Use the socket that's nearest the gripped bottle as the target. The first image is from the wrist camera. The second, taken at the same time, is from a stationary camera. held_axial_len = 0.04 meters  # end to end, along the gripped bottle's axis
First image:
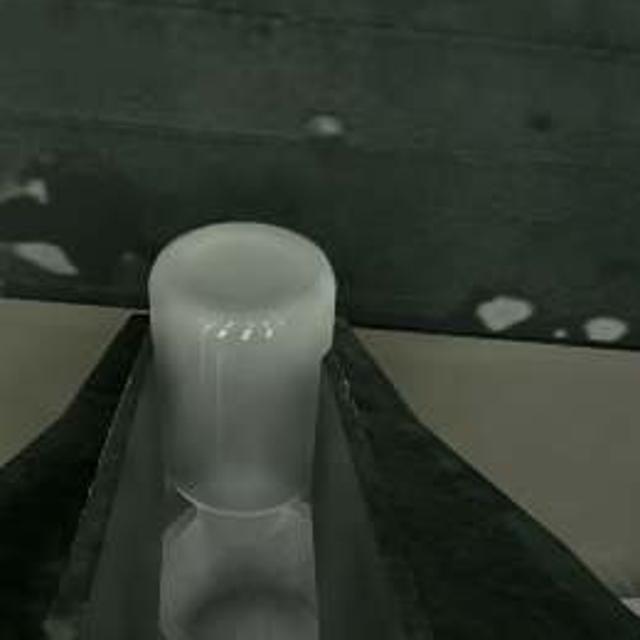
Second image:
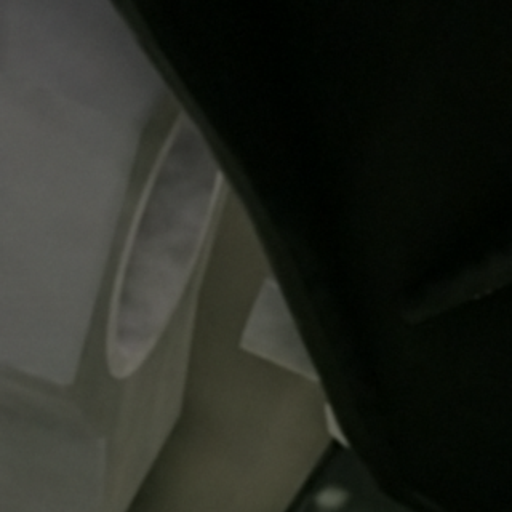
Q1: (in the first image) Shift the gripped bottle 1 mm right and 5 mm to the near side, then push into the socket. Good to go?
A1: Not yet. Tilt the gripped bottle's rear end 6 degrees to the near side, pivoting on its leading end. Then make that move, and guide it straight in.
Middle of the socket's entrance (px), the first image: (253, 577)
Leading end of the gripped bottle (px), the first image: (241, 508)
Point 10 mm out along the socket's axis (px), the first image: (253, 535)
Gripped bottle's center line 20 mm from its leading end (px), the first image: (242, 398)
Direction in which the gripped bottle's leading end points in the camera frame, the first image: [0.02, 0.85, 0.53]
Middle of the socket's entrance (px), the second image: (172, 227)
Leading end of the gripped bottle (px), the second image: (267, 287)
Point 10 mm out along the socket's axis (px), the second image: (285, 269)
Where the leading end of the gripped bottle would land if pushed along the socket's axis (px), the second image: (176, 253)
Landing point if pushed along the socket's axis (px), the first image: (242, 543)
